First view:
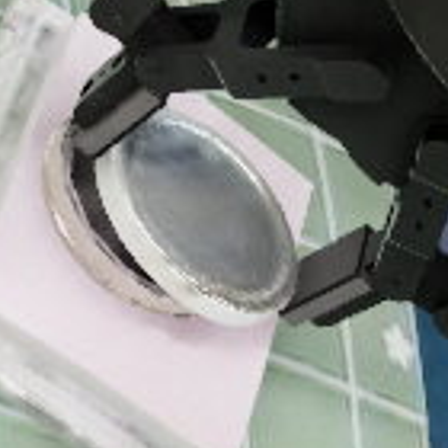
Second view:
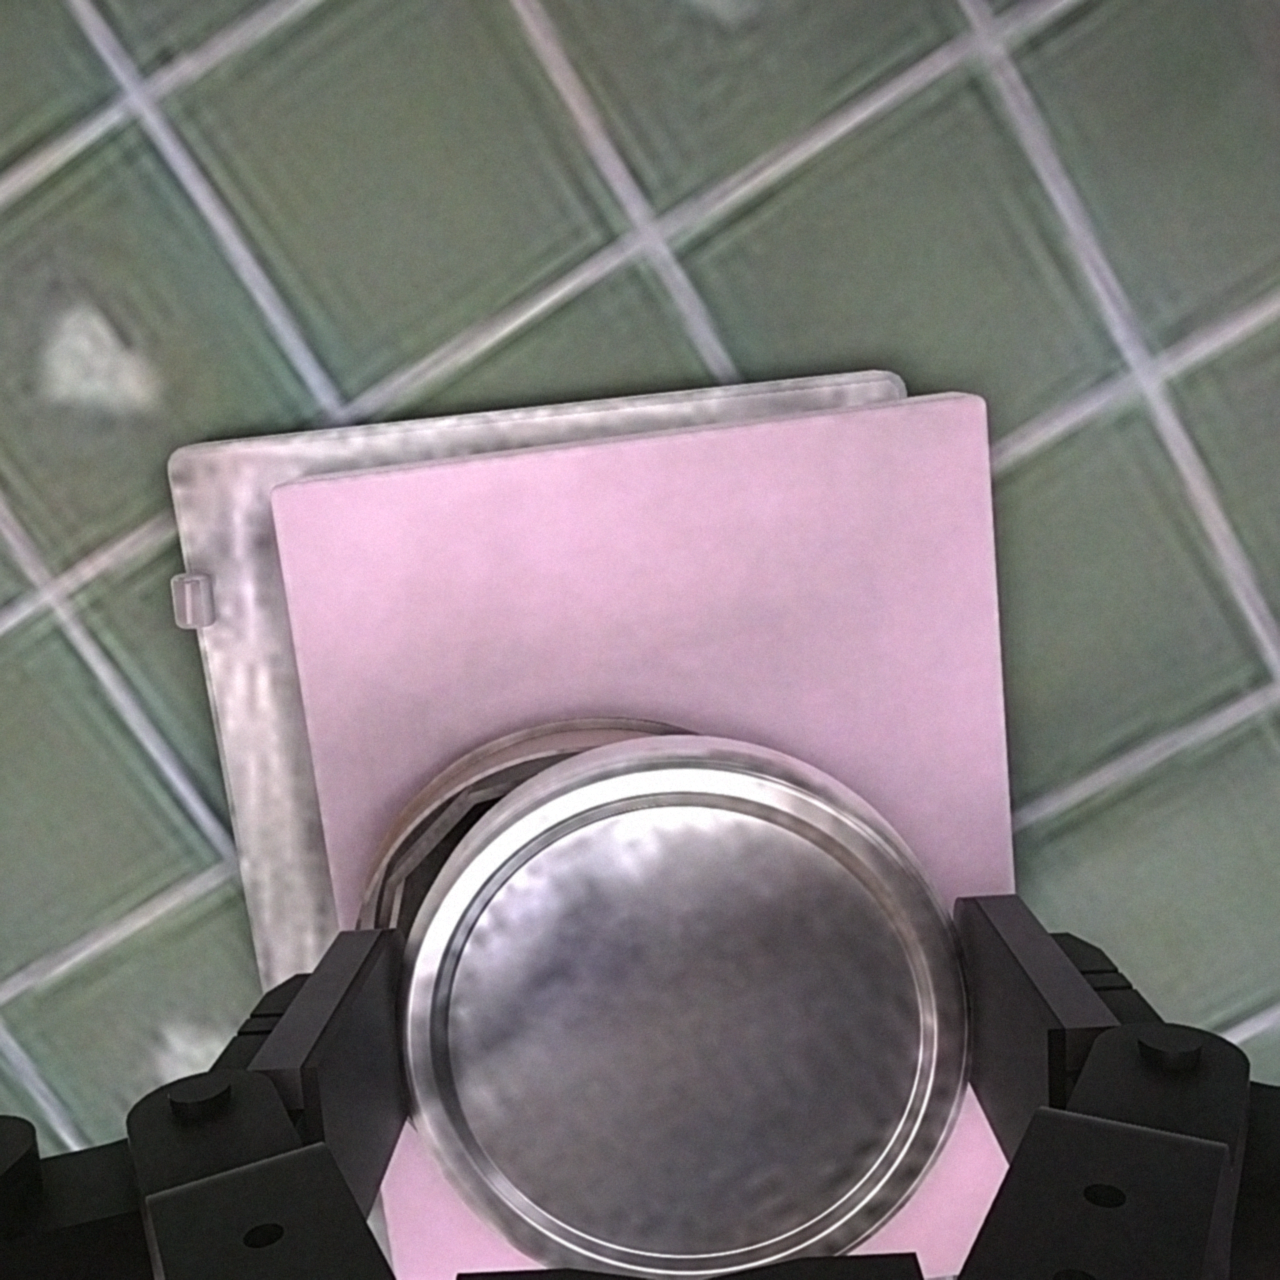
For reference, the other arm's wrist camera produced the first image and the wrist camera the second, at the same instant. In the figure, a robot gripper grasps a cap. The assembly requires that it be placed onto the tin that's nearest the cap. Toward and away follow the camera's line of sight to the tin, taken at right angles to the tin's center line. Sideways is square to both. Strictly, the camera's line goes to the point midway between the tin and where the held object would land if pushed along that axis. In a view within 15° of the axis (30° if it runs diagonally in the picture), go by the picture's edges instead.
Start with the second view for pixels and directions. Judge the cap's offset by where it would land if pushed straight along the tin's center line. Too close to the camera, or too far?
Too close.
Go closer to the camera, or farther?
Farther.
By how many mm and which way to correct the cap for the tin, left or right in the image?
10 mm left
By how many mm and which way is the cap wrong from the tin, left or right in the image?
10 mm right
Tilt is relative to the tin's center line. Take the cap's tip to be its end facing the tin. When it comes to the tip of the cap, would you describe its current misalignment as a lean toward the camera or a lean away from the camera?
Away
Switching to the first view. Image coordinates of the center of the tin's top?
[156, 202]
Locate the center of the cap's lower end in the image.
[191, 219]
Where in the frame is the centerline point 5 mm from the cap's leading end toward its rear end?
[202, 212]
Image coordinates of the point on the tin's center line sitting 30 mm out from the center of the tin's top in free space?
[215, 164]
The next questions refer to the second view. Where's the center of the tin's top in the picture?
[604, 989]
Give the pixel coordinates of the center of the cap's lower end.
[682, 1005]
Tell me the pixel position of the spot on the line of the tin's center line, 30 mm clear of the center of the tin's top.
[587, 1139]
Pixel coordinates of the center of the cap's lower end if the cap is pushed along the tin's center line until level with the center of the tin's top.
[682, 987]
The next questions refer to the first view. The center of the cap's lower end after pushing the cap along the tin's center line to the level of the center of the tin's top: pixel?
[183, 224]
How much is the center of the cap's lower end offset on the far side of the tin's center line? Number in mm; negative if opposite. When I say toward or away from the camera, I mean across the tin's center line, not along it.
4
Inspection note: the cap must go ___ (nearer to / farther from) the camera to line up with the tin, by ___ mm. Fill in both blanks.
Nearer to, 4 mm
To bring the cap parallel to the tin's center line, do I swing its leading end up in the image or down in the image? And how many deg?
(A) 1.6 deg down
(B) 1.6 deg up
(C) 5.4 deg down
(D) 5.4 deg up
B
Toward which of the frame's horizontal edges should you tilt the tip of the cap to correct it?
Toward the top edge
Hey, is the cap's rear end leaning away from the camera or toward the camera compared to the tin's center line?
Away
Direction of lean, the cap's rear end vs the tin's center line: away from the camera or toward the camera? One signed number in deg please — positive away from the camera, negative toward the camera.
5.6
